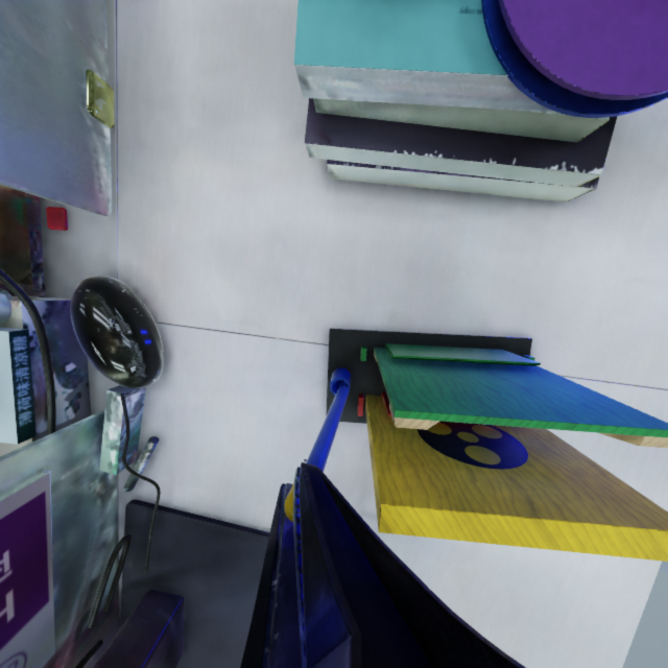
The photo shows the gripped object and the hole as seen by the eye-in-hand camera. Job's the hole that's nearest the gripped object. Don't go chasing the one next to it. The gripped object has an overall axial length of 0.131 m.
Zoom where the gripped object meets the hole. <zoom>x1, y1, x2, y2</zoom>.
<zoom>280, 320, 390, 430</zoom>
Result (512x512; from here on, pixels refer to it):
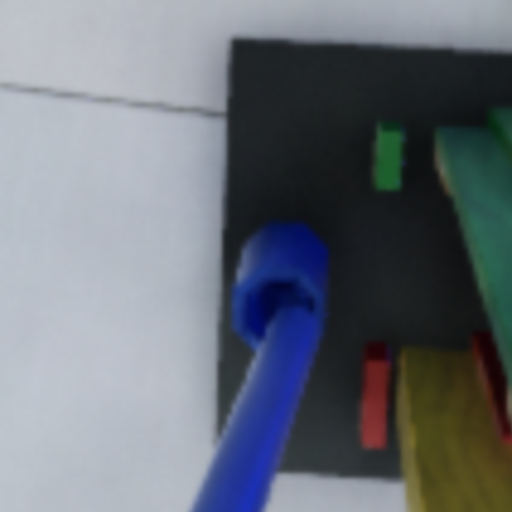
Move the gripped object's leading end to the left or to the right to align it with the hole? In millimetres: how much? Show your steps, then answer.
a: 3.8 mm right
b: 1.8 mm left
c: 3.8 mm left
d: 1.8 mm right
Leading end at (297, 323), hole at (278, 311)
Gap along the axis ≈ 3.6 mm
Pushed straight in, it lands at (298, 317)
Its miss has a component of 19.9 px to the right
Scale that way ≈ 5.22 px/mm
Offset = 19.9 / 5.22 = 3.8 mm
Final answer: c
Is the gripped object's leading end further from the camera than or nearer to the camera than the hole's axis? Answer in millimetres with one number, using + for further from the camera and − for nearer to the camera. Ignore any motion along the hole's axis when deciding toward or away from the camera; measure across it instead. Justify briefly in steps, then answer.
Leading end at (297, 323), hole at (278, 311)
Gap along the axis ≈ 3.6 mm
Pushed straight in, it lands at (298, 317)
Its miss has a component of 2.9 px further from the camera
Scale that way ≈ 5.04 px/mm
Offset = 2.9 / 5.04 = 0.6 mm
Final answer: 0.6
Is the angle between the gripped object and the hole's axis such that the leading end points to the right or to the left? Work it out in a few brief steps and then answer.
Leading end at (297, 323)
50 mm back along its center line: (249, 450)
If it were straight, that would be at (285, 445)
The difference has a component of 34.9 px to the left
At about 6.78 px/mm, that's 34.9 / 6.78 = 5.1 mm
Its tail end leans asin(5.1 / 50) = 6° that way, so its leading end points to the right
Final answer: Right
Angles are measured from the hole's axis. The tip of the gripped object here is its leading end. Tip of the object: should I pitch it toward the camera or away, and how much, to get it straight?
Away, 2°
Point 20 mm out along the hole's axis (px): (272, 351)
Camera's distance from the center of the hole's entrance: 23.4 cm
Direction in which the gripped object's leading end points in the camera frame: [0.18, -0.16, 0.97]
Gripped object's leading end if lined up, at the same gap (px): (277, 318)
